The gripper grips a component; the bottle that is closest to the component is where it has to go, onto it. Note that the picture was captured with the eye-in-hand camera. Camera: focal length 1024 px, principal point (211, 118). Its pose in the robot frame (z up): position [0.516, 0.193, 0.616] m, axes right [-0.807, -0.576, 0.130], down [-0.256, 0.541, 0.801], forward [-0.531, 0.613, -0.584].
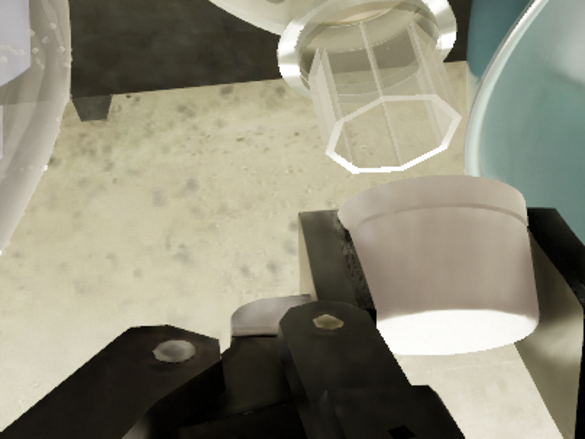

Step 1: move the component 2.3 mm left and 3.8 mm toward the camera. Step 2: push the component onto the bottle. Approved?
No. That move goes the wrong way. Tilt the component's rear end 9° right and 7° toward the camera, pivoting on its leading end. Move the component 2.3 mm left and 3.8 mm away from the camera. Then guide it straight on.
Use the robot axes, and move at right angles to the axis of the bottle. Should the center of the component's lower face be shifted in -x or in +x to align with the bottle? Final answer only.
-x
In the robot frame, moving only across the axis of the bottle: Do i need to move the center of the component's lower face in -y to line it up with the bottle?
No
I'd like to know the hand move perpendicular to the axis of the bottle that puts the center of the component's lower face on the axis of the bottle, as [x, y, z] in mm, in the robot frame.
[-1.6, 4.1, 0.0]
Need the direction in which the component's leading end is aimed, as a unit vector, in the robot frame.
[0.00, -0.20, -0.98]
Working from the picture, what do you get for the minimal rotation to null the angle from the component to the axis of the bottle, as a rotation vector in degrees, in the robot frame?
[12, 0, 0]
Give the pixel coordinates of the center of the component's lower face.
(429, 210)
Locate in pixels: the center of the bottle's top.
(392, 135)
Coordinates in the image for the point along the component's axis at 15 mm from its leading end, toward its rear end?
(439, 302)
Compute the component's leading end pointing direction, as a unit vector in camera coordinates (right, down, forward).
[-0.01, -0.89, 0.45]
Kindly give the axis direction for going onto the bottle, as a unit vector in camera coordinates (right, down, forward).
[-0.13, -0.80, 0.58]
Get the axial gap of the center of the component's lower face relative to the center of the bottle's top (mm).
17.9 mm
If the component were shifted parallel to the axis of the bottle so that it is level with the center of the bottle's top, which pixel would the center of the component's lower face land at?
(402, 120)
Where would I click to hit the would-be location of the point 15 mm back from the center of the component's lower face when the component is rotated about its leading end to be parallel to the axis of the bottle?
(454, 296)
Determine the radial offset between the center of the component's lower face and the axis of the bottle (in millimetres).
4.4 mm
